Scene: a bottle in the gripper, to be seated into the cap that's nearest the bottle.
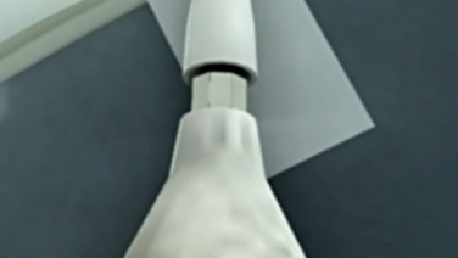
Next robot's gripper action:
It's lined up and straight, so guide it straight in.
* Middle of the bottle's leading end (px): (219, 83)
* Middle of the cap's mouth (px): (219, 77)
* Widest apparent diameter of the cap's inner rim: 63 px
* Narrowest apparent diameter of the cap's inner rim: 28 px
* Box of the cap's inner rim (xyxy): [188, 63, 251, 91]
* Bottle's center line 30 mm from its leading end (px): (216, 219)
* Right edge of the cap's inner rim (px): (251, 78)
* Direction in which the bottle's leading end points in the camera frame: [0.05, -0.93, 0.38]
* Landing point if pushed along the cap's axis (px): (219, 77)
